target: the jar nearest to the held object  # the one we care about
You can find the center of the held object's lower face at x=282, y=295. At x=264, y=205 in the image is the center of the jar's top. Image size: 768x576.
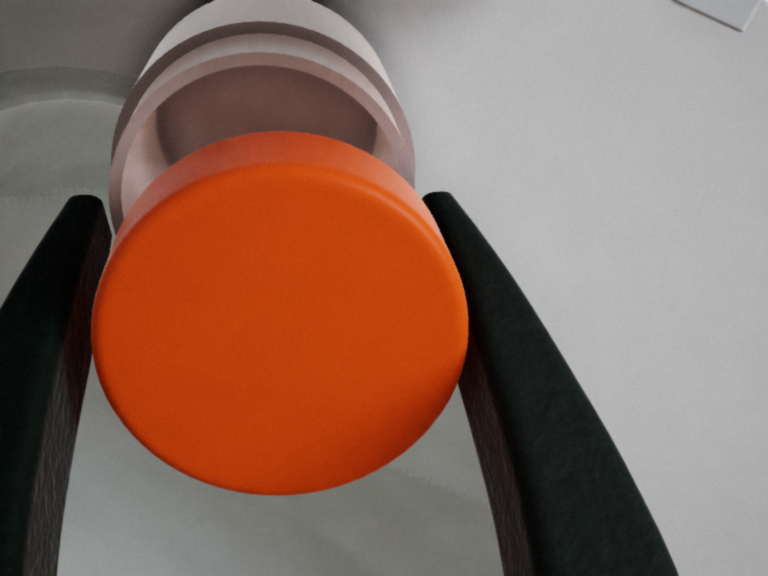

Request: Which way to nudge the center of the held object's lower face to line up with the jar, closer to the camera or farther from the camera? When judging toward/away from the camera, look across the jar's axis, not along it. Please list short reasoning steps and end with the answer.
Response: Leading end at x=282, y=295, jar at x=264, y=205
Gap along the axis ≈ 10.1 mm
Pushed straight on, it lands at x=282, y=269
Its miss has a component of 63.5 px farther from the camera
Scale that way ≈ 5.46 px/mm
Offset = 63.5 / 5.46 = 11.6 mm
Answer: Closer
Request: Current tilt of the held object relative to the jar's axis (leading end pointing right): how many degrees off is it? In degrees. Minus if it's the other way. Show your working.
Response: Leading end at x=282, y=295
10 mm back along its center line: x=283, y=324
If it were straight, that would be at x=282, y=324
The difference has a component of 1.2 px right
At about 6.6 px/mm, that's 1.2 / 6.6 = 0.2 mm
Its tail end leans asin(0.2 / 10) = 1° that way, so its leading end points left
Answer: -1
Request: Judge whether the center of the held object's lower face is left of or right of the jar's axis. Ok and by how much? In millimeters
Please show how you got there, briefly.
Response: Leading end at x=282, y=295, jar at x=264, y=205
Gap along the axis ≈ 10.1 mm
Pushed straight on, it lands at x=282, y=269
Its miss has a component of 18.5 px right
Scale that way ≈ 5.96 px/mm
Offset = 18.5 / 5.96 = 3.1 mm
Answer: Right, 3.1 mm
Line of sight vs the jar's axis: 21°
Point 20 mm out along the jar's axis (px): x=262, y=254
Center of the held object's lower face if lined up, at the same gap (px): x=263, y=228
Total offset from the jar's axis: 12.0 mm
